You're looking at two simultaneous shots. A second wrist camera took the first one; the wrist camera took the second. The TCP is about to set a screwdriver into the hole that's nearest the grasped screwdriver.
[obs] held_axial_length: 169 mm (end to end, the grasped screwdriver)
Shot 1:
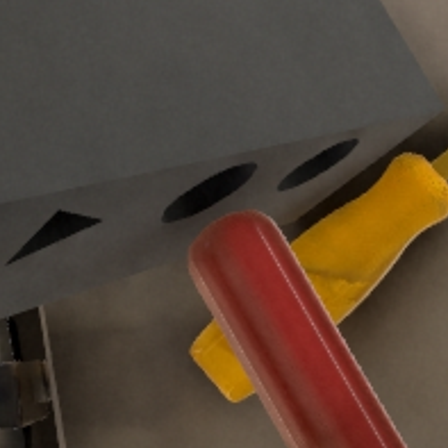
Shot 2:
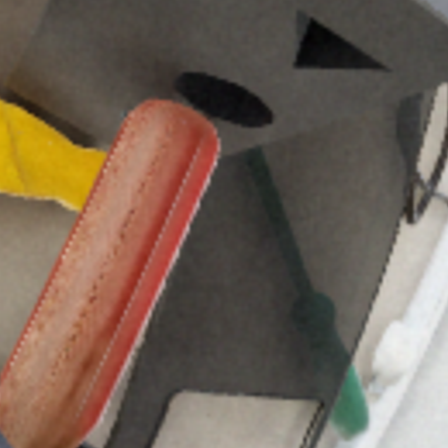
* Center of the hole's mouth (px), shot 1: x=209, y=193
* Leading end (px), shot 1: x=217, y=221
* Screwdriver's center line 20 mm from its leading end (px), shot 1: x=273, y=318
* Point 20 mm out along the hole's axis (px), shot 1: x=267, y=294
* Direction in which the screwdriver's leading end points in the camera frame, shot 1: [-0.50, -0.86, 0.10]
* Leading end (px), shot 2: x=183, y=109
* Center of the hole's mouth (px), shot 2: x=223, y=101
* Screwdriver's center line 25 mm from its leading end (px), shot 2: x=127, y=234
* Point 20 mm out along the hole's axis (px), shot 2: x=179, y=200
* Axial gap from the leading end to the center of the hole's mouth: 3.7 mm
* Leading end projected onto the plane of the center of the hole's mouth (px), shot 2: x=191, y=92
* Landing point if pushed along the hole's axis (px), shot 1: x=207, y=203

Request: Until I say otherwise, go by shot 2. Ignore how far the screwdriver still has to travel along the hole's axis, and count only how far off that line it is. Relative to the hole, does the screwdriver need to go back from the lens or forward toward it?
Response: Forward toward the lens, 2.5 mm.

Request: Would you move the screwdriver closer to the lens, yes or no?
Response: Yes
